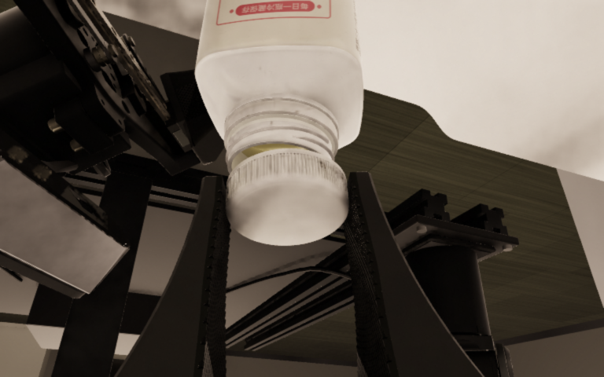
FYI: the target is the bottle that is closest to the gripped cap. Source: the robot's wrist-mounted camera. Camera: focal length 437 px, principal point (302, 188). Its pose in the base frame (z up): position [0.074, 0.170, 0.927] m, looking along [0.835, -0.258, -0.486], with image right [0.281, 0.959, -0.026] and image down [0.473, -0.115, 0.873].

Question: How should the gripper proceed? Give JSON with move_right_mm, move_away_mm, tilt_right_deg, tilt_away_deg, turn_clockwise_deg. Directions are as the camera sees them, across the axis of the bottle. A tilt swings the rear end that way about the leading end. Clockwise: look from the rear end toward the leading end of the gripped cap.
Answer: {"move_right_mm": -2.7, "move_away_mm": -0.6, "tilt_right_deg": -4, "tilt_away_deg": 8, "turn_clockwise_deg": 0}
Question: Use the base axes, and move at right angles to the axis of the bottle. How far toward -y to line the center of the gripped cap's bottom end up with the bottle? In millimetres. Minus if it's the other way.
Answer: +2
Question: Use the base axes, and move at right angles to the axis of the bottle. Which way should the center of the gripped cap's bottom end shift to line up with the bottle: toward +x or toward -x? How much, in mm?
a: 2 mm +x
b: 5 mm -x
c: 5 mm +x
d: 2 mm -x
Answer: d
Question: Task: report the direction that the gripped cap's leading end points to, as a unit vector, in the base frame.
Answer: [0.11, -0.12, -0.99]
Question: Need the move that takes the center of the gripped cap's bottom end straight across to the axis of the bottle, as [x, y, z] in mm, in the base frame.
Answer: [-1.5, -2.3, 0.0]
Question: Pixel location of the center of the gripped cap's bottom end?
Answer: (286, 188)
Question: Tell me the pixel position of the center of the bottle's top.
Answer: (279, 171)
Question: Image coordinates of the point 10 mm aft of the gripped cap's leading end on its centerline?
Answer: (288, 213)
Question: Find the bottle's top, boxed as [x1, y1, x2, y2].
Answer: [226, 141, 332, 196]
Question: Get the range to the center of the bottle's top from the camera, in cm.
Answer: 14.8 cm
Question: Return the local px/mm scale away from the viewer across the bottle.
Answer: 1.5
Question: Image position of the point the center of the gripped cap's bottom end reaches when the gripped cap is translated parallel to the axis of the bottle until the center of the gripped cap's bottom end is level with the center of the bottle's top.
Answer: (287, 173)
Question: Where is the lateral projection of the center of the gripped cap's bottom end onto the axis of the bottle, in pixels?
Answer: (278, 186)
